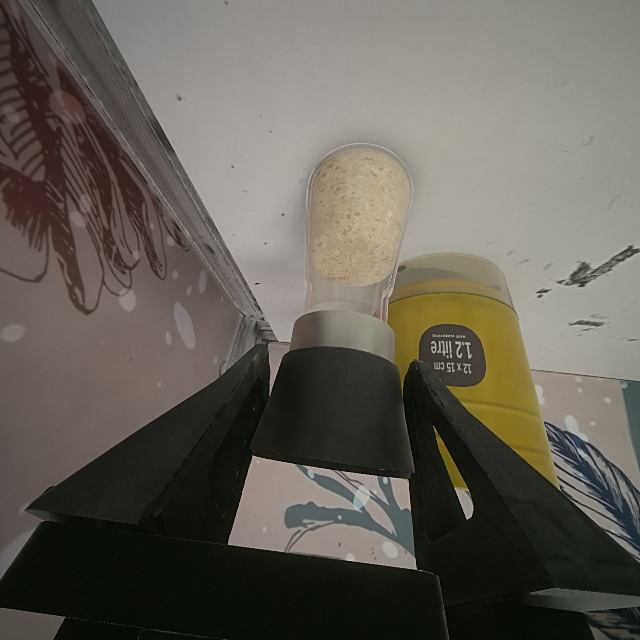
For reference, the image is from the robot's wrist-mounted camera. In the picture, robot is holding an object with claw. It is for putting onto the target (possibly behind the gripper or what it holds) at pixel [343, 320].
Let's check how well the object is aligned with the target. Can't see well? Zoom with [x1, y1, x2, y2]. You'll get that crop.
[230, 240, 520, 530]
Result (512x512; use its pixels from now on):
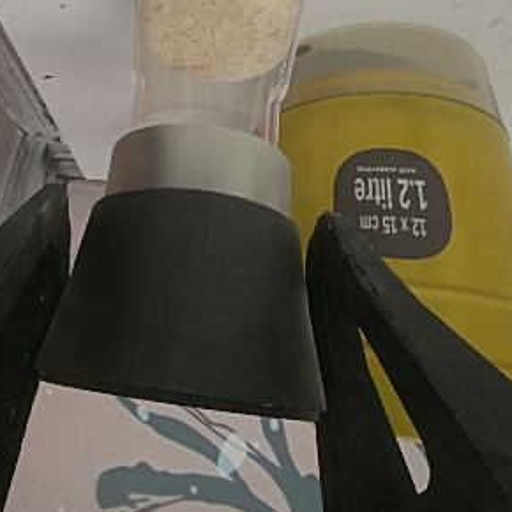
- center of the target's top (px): (200, 141)
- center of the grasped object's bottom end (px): (199, 164)
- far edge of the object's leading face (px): (195, 193)
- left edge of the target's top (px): (126, 132)
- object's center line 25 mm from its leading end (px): (189, 258)
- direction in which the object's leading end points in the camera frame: [0.13, -0.90, 0.42]
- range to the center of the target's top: 13.4 cm

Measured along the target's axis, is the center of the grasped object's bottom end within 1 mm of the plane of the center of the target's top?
no

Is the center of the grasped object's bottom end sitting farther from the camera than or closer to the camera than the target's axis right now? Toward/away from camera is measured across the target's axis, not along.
farther

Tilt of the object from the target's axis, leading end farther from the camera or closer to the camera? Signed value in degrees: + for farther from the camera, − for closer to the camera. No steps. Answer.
0
